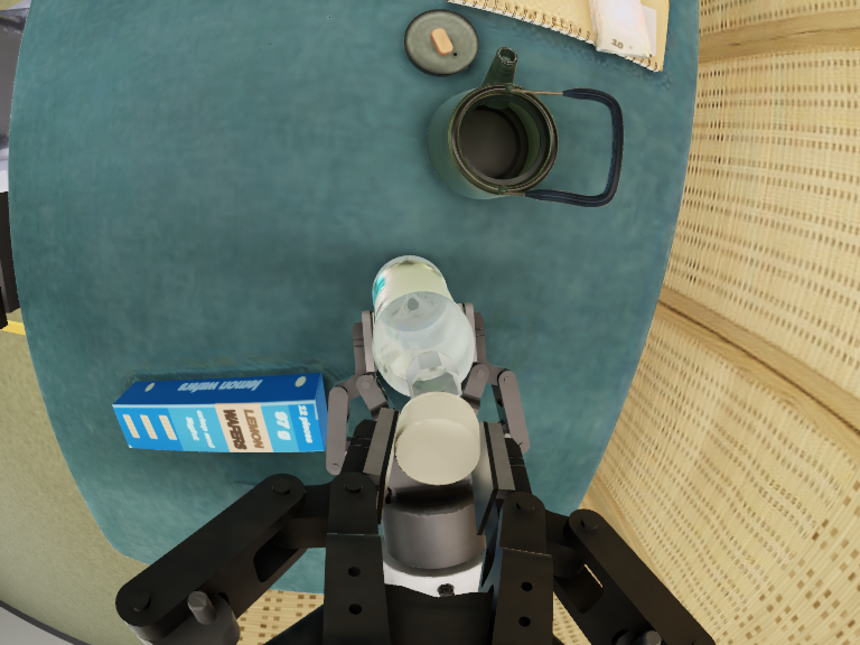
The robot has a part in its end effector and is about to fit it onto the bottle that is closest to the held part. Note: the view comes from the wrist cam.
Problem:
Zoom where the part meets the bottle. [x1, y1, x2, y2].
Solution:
[360, 320, 540, 500]
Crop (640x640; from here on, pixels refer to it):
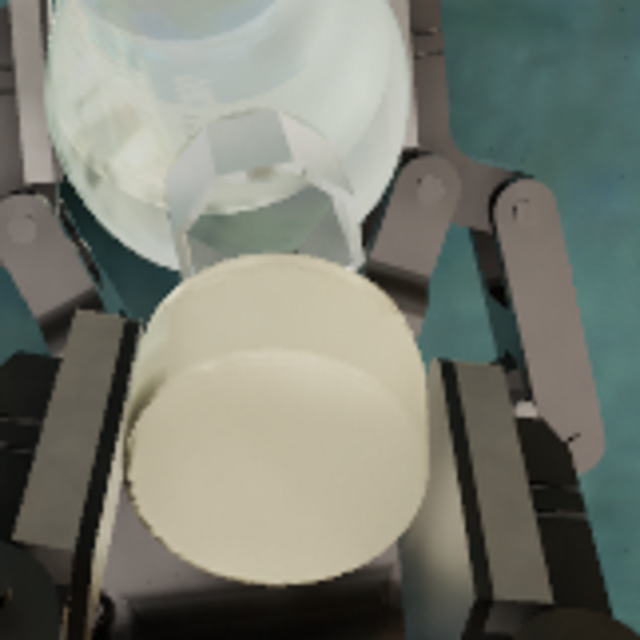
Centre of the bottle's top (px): (270,248)

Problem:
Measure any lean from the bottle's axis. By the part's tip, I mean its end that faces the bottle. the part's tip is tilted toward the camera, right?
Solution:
no
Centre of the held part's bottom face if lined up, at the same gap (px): (311,397)
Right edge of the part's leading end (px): (415,345)

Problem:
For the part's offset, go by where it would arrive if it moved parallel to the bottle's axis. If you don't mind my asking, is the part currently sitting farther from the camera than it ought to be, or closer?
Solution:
closer

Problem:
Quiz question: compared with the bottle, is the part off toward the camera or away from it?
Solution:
Toward it
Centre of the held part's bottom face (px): (278,369)
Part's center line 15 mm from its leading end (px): (275,456)

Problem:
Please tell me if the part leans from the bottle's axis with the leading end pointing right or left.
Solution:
Right

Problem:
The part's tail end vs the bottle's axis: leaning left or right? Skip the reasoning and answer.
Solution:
Left
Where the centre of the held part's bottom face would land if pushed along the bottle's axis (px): (241,223)
